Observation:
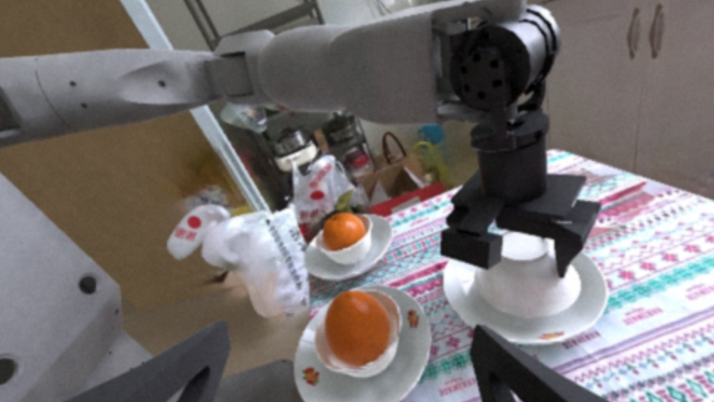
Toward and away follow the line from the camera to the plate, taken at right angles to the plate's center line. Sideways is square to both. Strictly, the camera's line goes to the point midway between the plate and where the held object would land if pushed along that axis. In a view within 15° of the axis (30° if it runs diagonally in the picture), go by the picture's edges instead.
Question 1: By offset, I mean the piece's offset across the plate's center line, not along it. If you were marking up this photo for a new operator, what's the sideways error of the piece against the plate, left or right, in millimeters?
Right, 9.2 mm
